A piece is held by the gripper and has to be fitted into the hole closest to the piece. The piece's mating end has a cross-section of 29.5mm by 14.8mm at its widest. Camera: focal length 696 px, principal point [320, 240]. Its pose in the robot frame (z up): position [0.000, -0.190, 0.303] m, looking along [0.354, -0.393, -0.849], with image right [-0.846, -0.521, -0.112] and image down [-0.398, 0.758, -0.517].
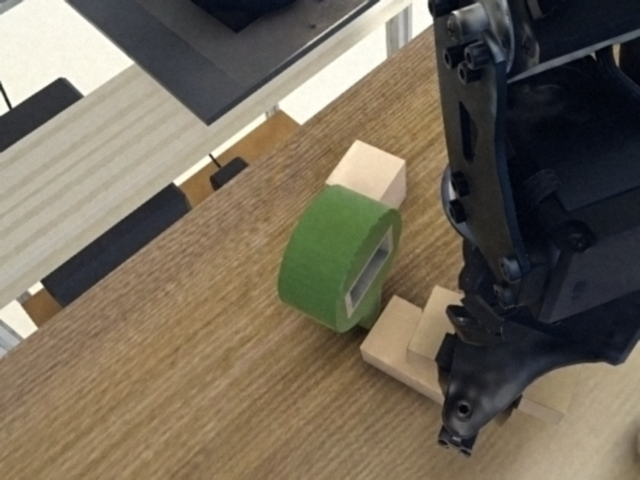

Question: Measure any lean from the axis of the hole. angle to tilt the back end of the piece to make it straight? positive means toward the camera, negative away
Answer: +2°
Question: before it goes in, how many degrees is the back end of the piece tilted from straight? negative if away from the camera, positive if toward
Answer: -2°
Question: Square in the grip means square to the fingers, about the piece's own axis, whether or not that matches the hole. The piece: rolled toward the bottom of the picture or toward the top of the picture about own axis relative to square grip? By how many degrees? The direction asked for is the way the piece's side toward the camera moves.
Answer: 1 deg down
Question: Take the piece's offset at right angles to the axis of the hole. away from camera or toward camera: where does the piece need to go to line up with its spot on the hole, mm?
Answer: away from camera, 5.4 mm
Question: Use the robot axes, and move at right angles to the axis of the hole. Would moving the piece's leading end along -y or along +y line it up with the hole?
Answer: -y
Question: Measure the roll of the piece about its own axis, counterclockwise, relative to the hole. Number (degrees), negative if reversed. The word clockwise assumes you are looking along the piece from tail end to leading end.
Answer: 2
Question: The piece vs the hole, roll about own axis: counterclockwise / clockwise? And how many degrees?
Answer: 2 deg counterclockwise
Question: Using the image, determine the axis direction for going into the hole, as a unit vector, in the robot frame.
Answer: [1.00, 0.00, 0.00]
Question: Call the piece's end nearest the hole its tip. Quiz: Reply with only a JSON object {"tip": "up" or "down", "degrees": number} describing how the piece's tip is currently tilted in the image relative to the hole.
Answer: {"tip": "down", "degrees": 5}
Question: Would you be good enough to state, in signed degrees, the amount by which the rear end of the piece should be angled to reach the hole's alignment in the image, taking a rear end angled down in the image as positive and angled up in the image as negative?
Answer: +5°
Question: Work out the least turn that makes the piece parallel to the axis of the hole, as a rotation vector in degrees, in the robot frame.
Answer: [0, 0, -5]
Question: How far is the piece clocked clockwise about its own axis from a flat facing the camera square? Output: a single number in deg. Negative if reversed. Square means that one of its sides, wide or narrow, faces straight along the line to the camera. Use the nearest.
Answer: 21
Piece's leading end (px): [420, 323]
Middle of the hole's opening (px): [370, 271]
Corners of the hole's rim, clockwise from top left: [387, 233], [388, 253], [352, 310], [349, 292]
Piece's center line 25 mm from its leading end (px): [482, 347]
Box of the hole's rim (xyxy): [349, 233, 388, 310]
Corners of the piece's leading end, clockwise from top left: [434, 284], [434, 300], [406, 363], [405, 349]
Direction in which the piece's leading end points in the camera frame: [-0.89, -0.33, 0.32]
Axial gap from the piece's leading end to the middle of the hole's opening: 29.1 mm
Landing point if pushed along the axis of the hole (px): [356, 292]
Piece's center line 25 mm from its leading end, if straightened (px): [479, 352]
